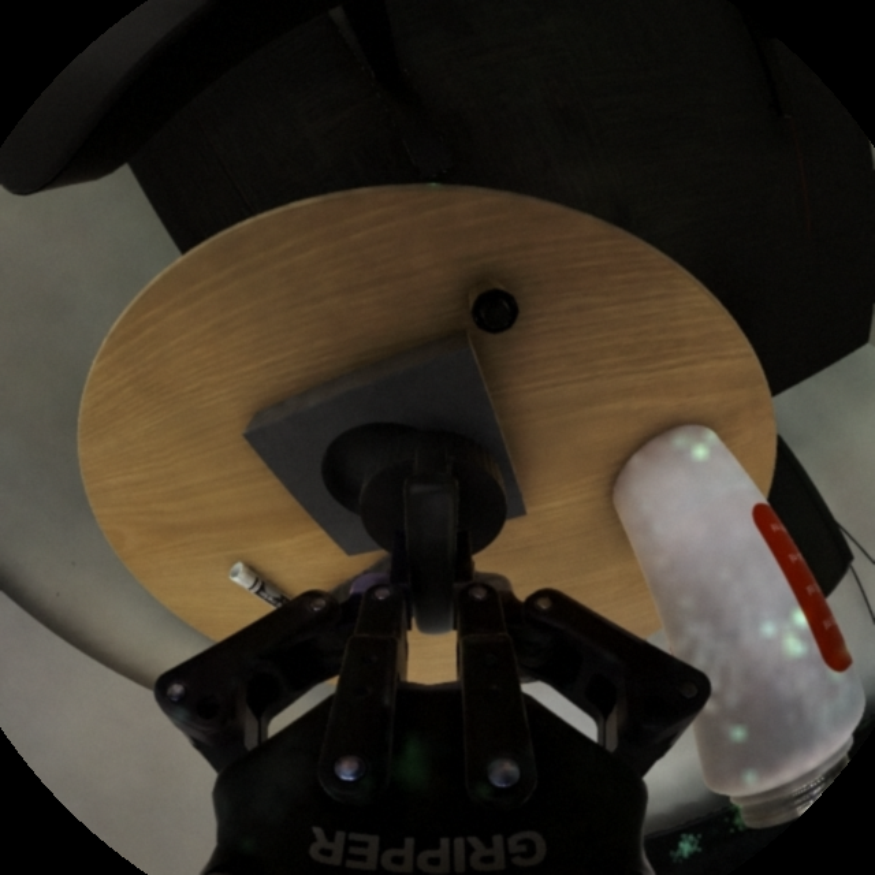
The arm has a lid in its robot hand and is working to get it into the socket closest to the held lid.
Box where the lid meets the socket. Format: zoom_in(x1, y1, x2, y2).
zoom_in(190, 380, 590, 780)
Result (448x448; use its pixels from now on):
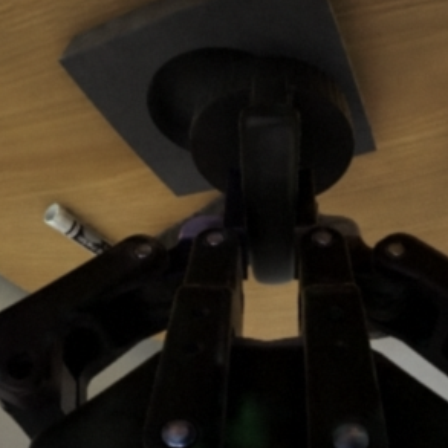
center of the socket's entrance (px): (222, 111)
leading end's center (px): (271, 121)
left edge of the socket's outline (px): (146, 105)
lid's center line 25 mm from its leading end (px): (271, 160)
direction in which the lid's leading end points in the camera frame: [-0.01, -0.50, 0.86]
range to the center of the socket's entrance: 18.9 cm
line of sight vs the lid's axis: 38 degrees
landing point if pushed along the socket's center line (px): (271, 109)
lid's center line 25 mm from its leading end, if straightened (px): (272, 165)
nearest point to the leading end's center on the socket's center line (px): (221, 123)

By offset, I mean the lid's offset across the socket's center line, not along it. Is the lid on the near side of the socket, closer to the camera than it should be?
Yes

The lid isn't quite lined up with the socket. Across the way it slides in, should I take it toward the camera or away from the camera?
away

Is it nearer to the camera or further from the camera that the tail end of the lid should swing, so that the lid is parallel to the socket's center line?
further

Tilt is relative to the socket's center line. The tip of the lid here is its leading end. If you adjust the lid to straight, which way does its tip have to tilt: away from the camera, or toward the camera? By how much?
Toward the camera, 8 degrees
